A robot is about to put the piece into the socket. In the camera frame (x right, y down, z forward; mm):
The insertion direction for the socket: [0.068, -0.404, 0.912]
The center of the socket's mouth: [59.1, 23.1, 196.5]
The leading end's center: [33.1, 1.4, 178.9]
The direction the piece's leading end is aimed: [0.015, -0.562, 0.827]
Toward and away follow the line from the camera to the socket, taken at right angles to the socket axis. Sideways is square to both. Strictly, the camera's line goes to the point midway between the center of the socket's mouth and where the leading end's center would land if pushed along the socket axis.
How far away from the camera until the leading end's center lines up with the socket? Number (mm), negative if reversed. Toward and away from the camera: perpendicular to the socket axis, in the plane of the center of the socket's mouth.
34.4

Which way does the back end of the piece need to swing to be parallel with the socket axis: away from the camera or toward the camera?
toward

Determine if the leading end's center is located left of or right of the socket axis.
left
